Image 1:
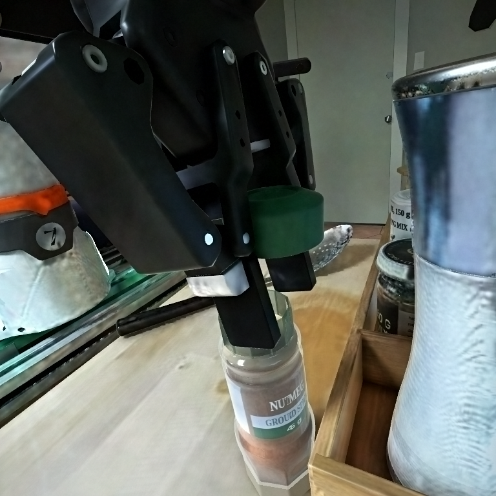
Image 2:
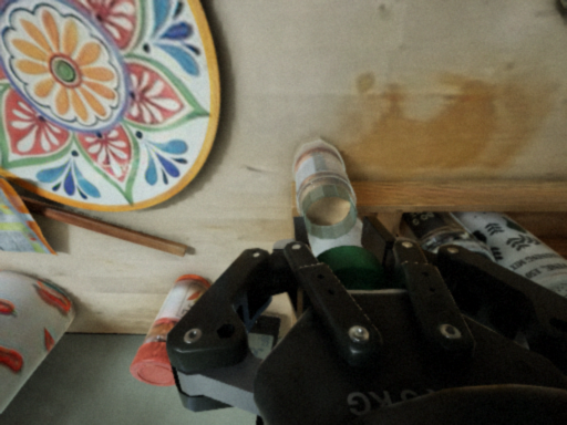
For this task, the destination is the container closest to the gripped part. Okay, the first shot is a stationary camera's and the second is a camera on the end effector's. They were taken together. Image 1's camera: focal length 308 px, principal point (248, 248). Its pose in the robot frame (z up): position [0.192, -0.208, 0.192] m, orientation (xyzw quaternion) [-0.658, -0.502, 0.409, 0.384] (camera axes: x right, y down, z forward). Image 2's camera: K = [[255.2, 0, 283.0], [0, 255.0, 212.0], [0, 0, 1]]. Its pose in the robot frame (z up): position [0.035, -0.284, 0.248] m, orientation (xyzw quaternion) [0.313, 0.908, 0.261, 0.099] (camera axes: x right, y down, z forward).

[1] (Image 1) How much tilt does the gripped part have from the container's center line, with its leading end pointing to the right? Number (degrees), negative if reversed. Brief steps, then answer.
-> Leading end at (275, 239)
10 mm back along its center line: (272, 215)
If it were straight, that would be at (272, 216)
The difference has a component of 0.4 px to the right
At about 2.48 px/mm, that's 0.4 / 2.48 = 0.2 mm
Its back end leans asin(0.2 / 10) = 1° that way, so its leading end points to the left
So: -1
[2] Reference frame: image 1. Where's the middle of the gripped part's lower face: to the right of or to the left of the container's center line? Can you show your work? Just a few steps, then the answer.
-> Leading end at (275, 239), container at (254, 307)
Gap along the axis ≈ 33.5 mm
Pushed straight on, it lands at (283, 307)
Its miss has a component of 29.7 px to the right
Scale that way ≈ 2.17 px/mm
Offset = 29.7 / 2.17 = 13.7 mm
So: right
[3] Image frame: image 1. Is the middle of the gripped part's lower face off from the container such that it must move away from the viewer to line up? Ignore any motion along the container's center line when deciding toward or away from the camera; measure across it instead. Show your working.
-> Image 1: leading end at (275, 239), container at (254, 307)
Image 2: leading end at (343, 272), container at (329, 218)
Let g be the gap along the axis, d the offset away from image 1's camera, and s the offset to the right in image 1
s ≈ 13.7 mm
In image 1 it looks 26.2 mm out along the axis: 0.84 g + 0.54 d - 0.03 s = 26.2
In image 2 it looks 0.3 mm across the axis (right is positive): 0.97 d + 0.23 s = 0.3
Solving: g = 33.6 mm, d = -2.9 mm
So: yes
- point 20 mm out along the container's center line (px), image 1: (247, 269)
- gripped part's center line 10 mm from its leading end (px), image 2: (347, 287)
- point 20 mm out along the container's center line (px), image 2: (334, 238)
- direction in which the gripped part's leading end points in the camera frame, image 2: [0.01, -0.55, 0.84]
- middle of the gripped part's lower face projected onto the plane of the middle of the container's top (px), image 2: (334, 235)
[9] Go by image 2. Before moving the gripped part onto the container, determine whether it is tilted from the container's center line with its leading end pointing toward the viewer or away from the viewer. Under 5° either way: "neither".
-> neither
